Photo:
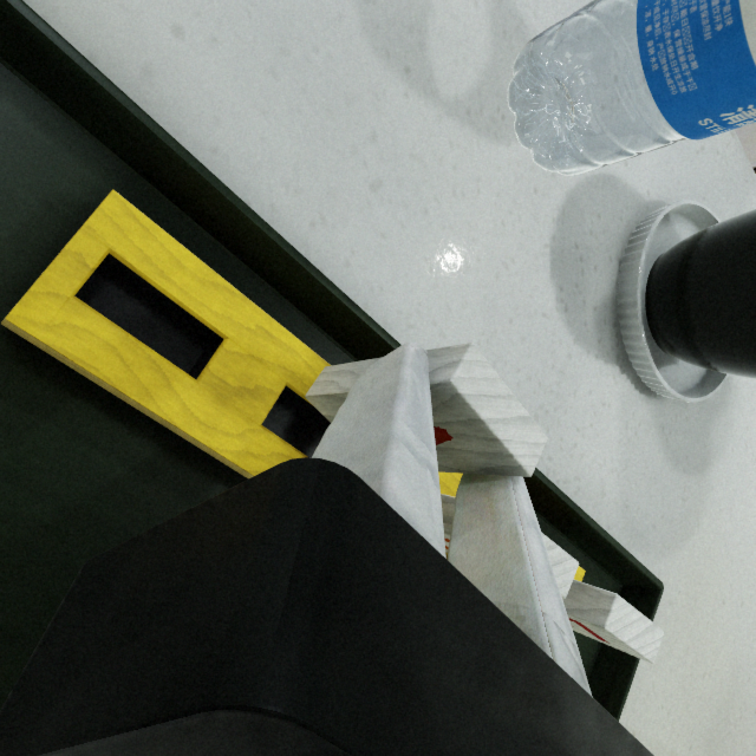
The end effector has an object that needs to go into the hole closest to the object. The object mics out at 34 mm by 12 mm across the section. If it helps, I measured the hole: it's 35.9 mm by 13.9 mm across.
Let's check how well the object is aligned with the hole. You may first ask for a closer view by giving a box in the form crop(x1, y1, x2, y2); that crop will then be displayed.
crop(150, 230, 510, 590)
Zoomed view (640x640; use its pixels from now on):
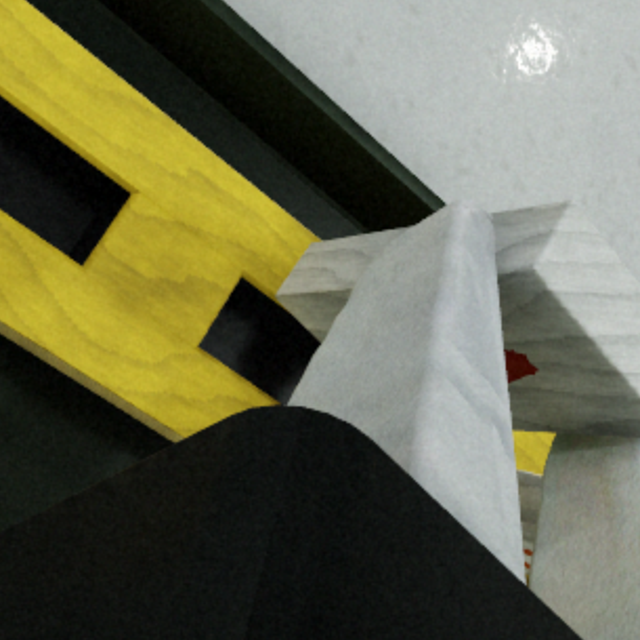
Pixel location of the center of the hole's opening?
[301, 368]
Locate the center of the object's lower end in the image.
[358, 335]
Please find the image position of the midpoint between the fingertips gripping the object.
[524, 323]
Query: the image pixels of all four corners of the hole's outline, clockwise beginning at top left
[243, 272], [394, 386], [356, 457], [197, 347]
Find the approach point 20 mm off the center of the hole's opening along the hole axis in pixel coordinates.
[365, 379]
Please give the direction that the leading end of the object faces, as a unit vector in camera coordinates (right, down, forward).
[-0.64, 0.08, 0.77]
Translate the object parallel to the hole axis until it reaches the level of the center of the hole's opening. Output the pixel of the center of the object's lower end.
[330, 332]
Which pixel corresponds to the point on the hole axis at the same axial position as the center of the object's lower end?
[329, 373]
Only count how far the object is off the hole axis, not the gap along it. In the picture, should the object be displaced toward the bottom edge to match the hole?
Yes
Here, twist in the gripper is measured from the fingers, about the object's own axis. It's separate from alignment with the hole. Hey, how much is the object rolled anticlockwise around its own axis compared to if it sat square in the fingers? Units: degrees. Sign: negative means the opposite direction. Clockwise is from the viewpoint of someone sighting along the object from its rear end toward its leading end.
0
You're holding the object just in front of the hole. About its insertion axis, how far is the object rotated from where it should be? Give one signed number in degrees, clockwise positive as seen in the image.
+7°
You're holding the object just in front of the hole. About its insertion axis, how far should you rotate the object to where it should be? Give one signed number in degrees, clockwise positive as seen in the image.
-7°
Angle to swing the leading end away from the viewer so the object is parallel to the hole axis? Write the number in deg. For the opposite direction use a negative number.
+4
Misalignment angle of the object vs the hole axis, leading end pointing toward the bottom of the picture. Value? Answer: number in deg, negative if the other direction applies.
+6
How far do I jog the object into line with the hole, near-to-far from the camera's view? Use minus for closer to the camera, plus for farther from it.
-5 mm
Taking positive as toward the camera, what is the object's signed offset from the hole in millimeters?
-5 mm
